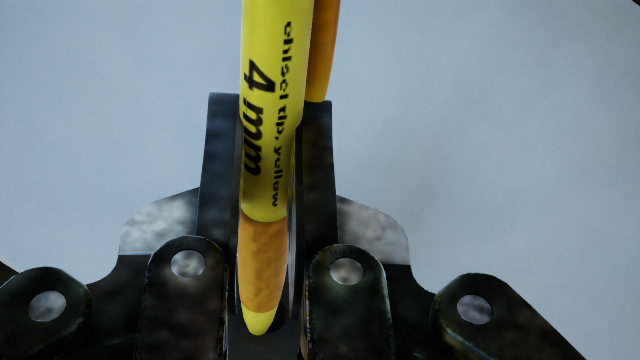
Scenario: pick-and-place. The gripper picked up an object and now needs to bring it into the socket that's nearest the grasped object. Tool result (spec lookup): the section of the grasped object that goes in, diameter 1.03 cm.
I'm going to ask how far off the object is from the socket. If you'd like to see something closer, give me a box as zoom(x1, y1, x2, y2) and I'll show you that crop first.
zoom(180, 210, 330, 360)
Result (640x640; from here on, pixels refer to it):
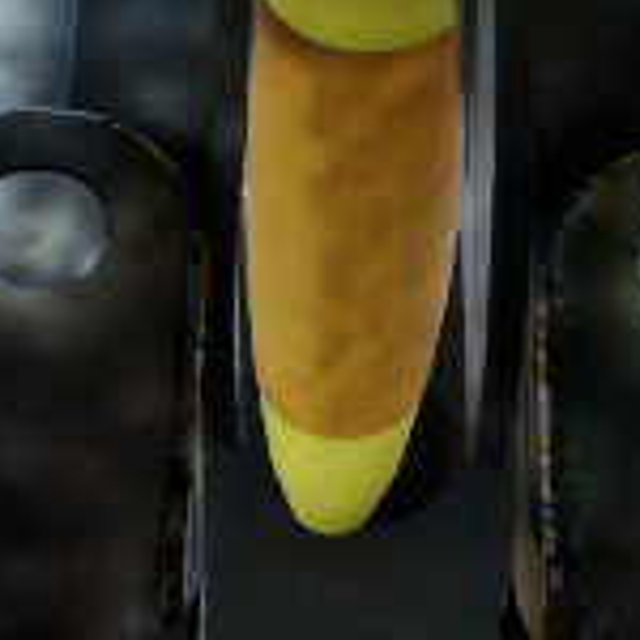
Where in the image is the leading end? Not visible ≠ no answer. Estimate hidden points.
(332, 501)
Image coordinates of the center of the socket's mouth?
(369, 444)
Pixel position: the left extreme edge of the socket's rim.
(278, 440)
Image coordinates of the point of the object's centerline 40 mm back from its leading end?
(356, 95)
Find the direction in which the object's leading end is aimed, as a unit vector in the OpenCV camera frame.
[-0.09, 0.67, 0.74]
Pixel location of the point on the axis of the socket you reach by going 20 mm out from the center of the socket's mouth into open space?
(381, 259)
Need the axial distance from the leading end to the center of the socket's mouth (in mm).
0.7 mm
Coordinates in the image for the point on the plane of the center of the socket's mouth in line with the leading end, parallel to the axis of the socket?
(332, 507)
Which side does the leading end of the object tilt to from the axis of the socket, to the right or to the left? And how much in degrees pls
0°
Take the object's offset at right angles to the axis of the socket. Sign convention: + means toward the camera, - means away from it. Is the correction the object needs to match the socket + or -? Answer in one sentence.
The correction is -.
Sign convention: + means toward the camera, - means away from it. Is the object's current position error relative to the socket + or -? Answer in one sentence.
The error is +.
